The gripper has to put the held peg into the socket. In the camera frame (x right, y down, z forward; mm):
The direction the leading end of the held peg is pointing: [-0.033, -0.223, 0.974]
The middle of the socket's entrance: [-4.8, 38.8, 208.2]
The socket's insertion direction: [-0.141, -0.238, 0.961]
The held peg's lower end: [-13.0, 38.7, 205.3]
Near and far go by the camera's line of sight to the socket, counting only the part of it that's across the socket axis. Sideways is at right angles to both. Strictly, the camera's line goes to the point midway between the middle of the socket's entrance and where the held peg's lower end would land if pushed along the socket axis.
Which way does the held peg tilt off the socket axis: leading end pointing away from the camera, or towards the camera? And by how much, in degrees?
2° away

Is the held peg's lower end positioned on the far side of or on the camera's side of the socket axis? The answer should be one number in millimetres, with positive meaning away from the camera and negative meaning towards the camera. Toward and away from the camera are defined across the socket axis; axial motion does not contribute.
-2.5

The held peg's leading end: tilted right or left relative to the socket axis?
Right

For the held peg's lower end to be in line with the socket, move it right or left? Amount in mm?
8.1 mm right
